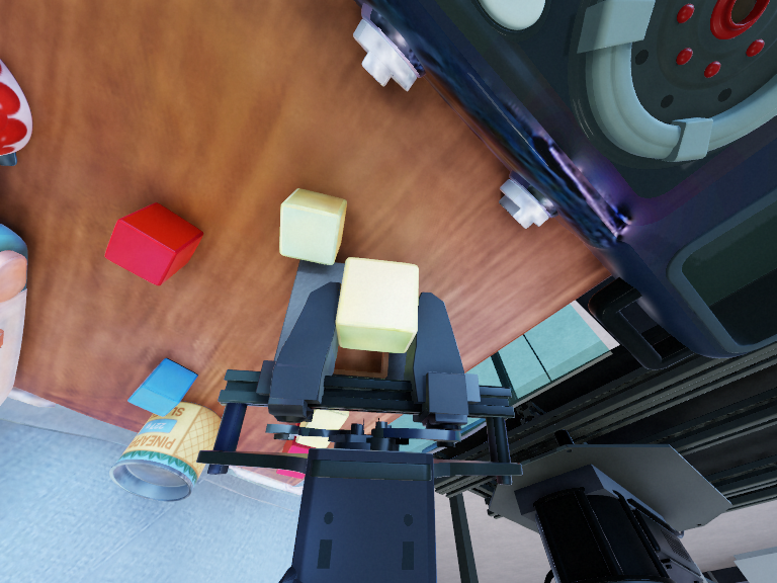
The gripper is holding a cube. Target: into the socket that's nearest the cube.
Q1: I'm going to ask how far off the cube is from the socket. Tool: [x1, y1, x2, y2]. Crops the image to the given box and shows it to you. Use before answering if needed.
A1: [260, 190, 480, 410]
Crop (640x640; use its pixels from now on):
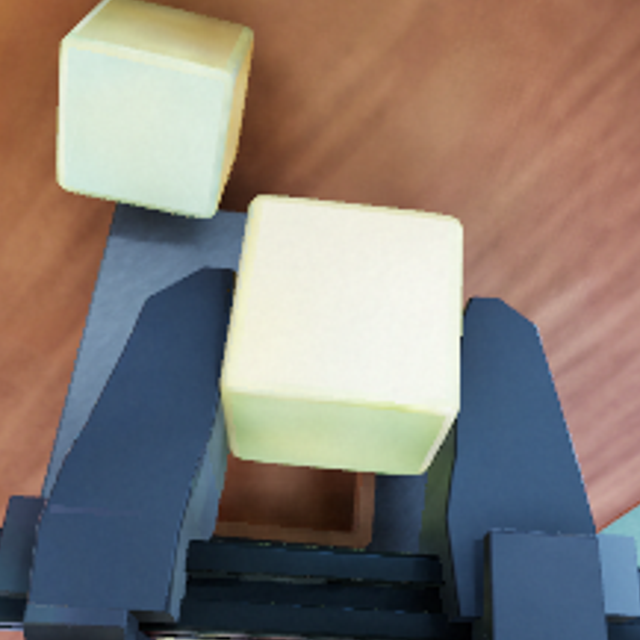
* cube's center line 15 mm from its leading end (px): (342, 340)
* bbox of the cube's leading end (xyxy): [230, 290, 431, 479]
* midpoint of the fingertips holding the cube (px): (344, 293)
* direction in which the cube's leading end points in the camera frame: [-0.09, 0.47, 0.88]
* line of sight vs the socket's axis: 20°
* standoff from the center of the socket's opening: 0.018 m
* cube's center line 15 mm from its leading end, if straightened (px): (342, 339)
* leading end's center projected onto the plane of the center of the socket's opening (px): (330, 419)

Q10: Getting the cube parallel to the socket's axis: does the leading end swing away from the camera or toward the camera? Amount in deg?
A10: 1° toward

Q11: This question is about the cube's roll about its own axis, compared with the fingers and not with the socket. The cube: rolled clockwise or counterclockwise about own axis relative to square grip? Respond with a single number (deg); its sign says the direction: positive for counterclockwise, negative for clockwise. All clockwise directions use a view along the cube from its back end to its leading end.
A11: -2

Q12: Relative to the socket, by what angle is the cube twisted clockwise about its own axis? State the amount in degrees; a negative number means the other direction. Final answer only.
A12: 0

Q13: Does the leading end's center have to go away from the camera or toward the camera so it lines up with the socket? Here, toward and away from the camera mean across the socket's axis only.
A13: toward

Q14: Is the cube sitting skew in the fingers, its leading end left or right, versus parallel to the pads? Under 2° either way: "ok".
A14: ok

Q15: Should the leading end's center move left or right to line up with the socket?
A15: left

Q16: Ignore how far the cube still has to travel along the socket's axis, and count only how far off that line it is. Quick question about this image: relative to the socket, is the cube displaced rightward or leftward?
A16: It's displaced rightward.
